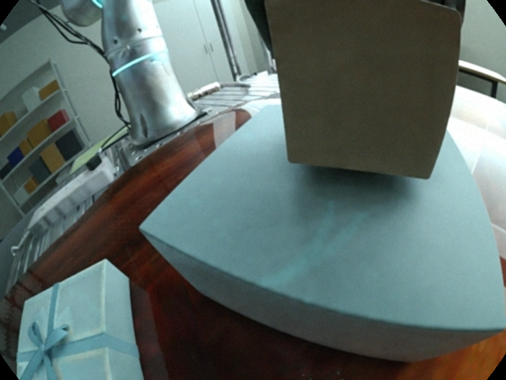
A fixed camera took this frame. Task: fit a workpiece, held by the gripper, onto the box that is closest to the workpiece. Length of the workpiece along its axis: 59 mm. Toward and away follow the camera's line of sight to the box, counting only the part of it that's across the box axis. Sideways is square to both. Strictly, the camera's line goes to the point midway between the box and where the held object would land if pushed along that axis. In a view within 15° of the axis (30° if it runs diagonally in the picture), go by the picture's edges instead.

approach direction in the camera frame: [0.23, 0.75, 0.62]
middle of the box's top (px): [338, 151]

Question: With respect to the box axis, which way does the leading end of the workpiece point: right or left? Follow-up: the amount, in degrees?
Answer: 4 deg left

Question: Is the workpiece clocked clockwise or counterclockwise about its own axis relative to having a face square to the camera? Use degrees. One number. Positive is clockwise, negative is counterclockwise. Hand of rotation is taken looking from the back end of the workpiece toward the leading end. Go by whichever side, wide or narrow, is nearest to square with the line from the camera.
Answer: -6
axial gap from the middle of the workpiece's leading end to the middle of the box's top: 8.2 mm
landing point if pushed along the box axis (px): [357, 150]

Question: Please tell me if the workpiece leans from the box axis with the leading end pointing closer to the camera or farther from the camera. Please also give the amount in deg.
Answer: 1 deg farther
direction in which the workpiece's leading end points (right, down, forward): [0.18, 0.73, 0.66]
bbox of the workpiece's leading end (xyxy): [286, 110, 429, 182]

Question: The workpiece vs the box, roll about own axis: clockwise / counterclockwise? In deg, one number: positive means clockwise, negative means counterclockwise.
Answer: -6
